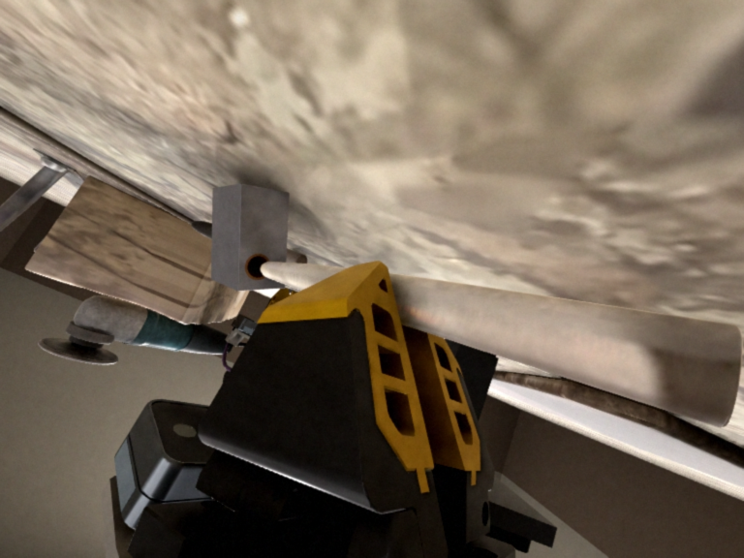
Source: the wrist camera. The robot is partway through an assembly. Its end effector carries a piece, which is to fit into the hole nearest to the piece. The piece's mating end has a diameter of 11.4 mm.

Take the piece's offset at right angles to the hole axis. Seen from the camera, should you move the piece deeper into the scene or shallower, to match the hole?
Shallower
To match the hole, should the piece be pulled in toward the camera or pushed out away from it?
Pulled in
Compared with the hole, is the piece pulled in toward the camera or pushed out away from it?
Pushed out
